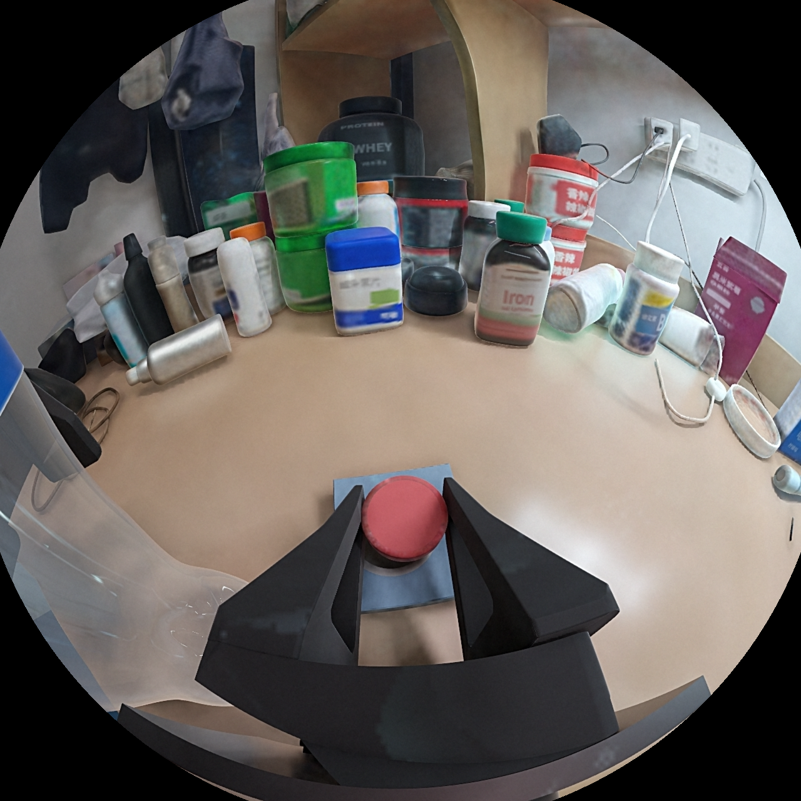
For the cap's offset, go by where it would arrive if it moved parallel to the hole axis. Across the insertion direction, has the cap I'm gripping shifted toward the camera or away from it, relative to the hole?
It has shifted toward the camera.
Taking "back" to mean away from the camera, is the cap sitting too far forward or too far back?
too far forward
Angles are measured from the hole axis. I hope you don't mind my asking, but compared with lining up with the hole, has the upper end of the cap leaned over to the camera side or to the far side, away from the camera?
Camera side
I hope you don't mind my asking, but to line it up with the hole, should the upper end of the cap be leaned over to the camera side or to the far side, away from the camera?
Far side
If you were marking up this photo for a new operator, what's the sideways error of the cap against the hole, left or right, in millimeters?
Right, 6.2 mm
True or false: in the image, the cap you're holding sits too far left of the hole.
False
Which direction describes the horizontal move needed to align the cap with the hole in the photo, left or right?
Left
